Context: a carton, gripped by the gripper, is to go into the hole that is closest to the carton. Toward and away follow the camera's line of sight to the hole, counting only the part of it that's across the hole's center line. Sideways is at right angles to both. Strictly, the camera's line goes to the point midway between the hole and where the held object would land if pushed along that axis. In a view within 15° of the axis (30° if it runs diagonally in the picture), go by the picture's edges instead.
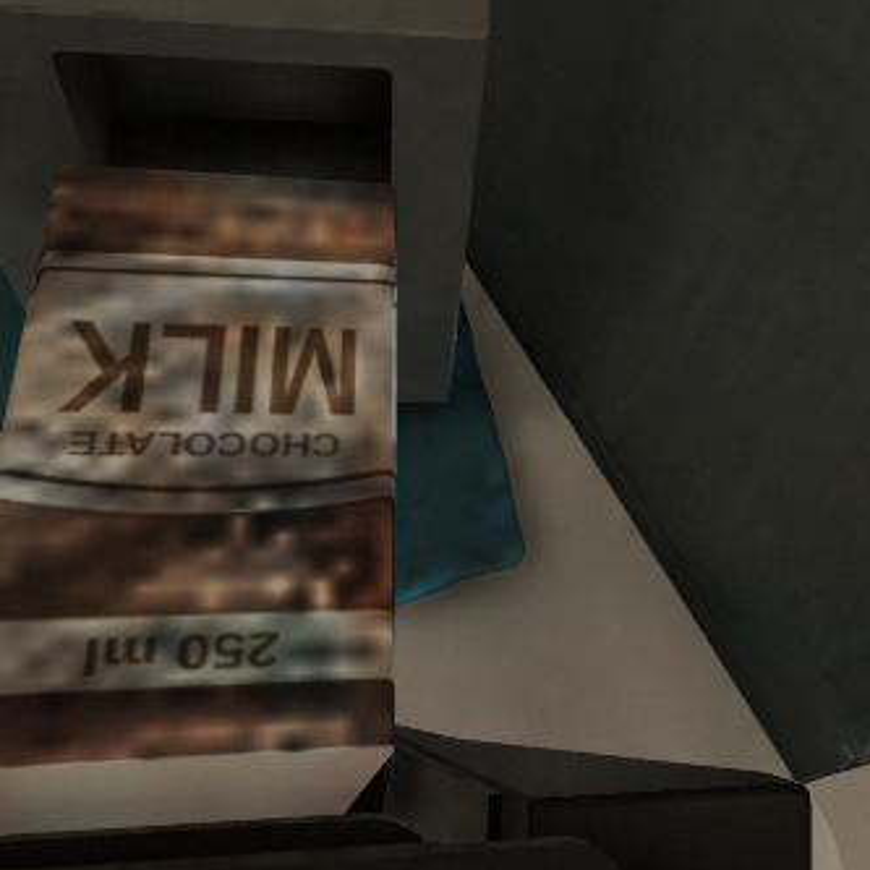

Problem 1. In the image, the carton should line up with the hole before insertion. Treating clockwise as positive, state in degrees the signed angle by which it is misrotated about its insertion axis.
+4°

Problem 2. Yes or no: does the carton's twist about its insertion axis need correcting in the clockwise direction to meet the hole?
No

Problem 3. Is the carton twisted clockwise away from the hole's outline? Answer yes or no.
Yes

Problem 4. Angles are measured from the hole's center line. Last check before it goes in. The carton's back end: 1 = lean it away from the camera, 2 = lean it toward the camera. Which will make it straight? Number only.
1

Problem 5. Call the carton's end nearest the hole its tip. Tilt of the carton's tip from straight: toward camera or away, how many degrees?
Away, 16°

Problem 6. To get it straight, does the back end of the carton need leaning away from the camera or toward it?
Away from the camera

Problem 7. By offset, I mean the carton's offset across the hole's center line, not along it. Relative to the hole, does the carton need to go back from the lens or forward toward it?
Forward toward the lens, 2.7 mm.

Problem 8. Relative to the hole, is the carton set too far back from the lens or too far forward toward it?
Too far back from the lens, 2.7 mm.

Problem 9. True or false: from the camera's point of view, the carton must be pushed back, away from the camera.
False
